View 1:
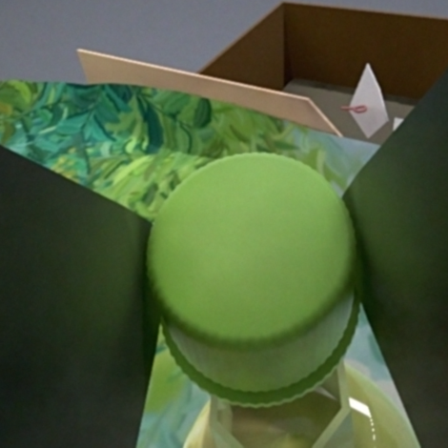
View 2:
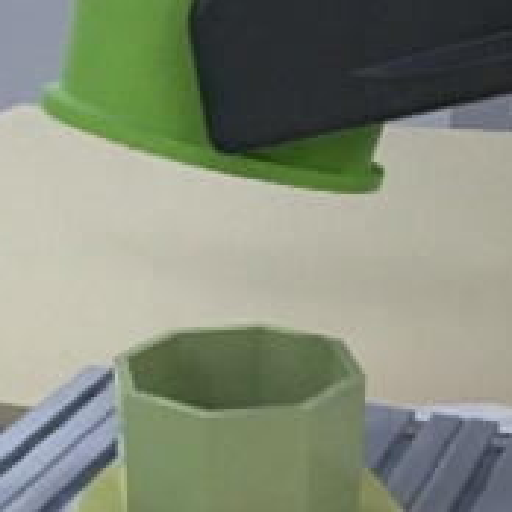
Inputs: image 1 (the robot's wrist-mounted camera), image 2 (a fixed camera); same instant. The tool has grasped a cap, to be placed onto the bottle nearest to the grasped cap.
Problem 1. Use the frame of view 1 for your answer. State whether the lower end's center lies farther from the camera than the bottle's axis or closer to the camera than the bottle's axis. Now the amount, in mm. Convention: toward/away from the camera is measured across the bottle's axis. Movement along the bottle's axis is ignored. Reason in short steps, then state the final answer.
View 1: lower end at (260, 294), bottle at (279, 387)
View 2: lower end at (210, 145), bottle at (236, 365)
Let g be the gap along the axis, d the offset away from view 1's camera, and s the offset to the right in view 1
s ≈ 0.1 mm
In view 1 it looks 13.9 mm out along the axis: 0.51 g + 0.86 d = 13.9
In view 2 it looks 20.8 mm out along the axis: 0.93 g - 0.12 d + 0.35 s = 20.8
Solving: g = 22.7 mm, d = 2.7 mm
=> Farther, 2.7 mm
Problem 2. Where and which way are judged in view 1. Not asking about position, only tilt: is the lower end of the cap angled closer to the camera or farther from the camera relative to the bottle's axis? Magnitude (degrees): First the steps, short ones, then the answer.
If it were straight, the cap would be seen about 39° from end-on
It's seen about 23° from end-on
Its back end leans 39 - 23 = 16° closer to the camera, so its lower end points farther from the camera
=> Farther, 16°
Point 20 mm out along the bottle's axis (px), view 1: (264, 318)
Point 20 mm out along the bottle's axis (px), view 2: (237, 170)
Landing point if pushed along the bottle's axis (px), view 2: (211, 368)
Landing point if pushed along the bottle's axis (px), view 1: (276, 373)
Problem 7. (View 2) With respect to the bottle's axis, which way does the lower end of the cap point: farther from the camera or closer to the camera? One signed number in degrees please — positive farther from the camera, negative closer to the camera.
-6
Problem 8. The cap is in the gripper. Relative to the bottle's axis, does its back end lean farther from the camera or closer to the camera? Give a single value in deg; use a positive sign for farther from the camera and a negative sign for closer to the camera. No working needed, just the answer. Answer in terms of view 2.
6
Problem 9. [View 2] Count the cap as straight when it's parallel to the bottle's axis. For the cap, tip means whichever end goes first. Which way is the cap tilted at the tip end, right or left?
Left
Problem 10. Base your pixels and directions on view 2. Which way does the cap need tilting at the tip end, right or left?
Right
